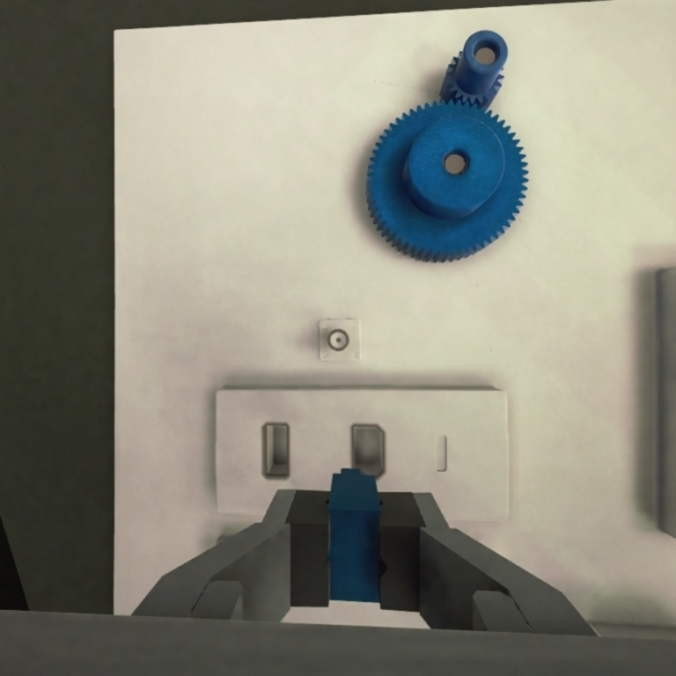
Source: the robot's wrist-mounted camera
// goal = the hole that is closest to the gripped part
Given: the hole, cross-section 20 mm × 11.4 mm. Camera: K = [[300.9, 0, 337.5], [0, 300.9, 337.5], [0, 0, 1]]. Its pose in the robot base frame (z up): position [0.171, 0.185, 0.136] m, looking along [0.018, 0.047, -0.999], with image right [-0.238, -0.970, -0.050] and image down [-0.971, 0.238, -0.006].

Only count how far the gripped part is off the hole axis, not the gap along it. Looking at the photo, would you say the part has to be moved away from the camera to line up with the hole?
No
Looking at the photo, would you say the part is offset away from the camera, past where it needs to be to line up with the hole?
Yes
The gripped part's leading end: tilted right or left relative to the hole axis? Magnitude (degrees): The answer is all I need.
0°
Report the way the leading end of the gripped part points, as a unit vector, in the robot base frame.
[0.03, 0.00, -1.00]
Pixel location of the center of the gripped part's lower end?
(353, 494)
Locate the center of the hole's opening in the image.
(368, 452)
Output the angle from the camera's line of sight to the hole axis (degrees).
21°
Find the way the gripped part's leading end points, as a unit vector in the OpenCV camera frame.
[0.04, -0.02, 1.00]
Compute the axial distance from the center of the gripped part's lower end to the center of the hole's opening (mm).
26.5 mm
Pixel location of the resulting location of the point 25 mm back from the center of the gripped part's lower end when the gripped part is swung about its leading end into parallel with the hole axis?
(353, 551)
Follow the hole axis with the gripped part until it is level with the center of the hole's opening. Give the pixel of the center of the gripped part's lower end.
(353, 460)
